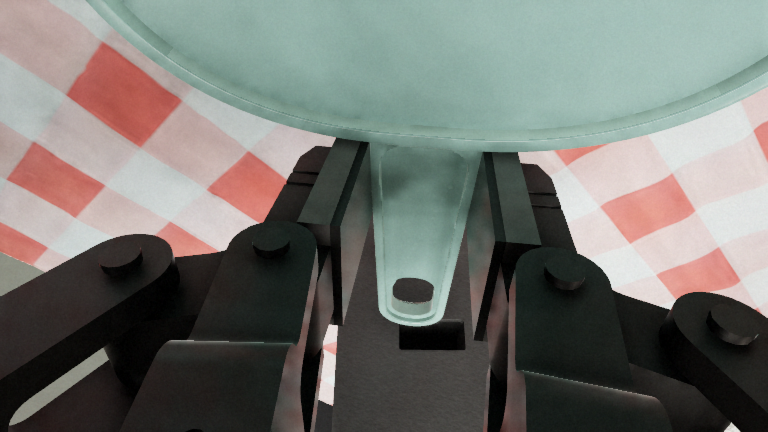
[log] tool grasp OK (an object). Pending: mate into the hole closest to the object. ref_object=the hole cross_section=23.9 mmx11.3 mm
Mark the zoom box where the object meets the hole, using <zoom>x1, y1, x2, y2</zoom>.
<zoom>330, 180, 560, 410</zoom>
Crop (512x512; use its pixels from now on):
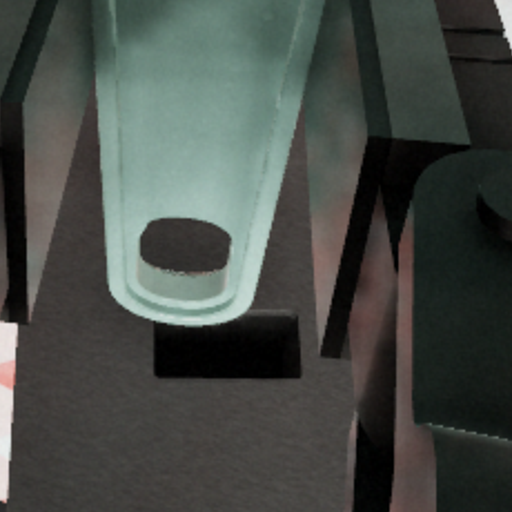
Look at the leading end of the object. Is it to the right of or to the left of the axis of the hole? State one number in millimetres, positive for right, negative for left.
-9
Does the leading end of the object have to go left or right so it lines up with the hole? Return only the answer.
Right
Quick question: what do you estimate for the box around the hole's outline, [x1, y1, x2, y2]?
[153, 308, 302, 379]
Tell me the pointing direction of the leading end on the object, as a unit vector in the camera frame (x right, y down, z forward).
[0.00, 0.63, 0.77]
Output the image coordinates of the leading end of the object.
(179, 302)
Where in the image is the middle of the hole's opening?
(226, 343)
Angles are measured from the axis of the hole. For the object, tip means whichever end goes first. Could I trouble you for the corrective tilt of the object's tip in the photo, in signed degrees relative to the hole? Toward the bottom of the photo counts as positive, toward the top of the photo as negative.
-12°
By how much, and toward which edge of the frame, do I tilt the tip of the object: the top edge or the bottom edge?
12° toward the top edge
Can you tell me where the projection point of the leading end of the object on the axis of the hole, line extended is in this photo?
(238, 306)
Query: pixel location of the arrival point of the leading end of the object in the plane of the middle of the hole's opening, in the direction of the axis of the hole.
(174, 339)
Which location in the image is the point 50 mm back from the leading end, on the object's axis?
(198, 85)
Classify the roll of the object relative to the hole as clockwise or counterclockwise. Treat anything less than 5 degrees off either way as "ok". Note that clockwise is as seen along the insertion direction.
Clockwise
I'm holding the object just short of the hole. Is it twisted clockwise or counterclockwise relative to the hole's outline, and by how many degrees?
Clockwise, 6 degrees.
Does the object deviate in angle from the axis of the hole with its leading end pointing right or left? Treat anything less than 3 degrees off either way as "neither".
neither
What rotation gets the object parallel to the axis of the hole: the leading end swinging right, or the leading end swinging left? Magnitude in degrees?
Right, 1 degree
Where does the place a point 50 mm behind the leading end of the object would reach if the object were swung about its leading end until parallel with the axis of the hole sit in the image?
(196, 170)
